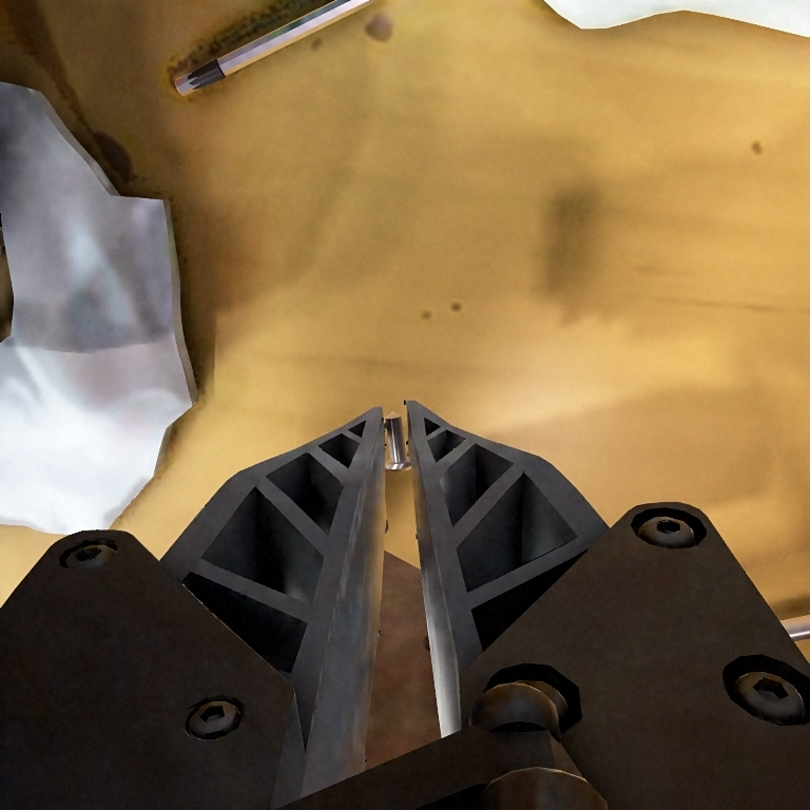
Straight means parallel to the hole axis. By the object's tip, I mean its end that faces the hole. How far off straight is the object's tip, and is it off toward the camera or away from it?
6°, toward the camera
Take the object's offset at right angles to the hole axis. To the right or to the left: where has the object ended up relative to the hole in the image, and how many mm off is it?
To the left, 2.8 mm
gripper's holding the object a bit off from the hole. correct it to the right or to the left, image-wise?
to the right
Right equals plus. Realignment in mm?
2.8 mm
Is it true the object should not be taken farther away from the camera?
Yes
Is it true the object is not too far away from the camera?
No
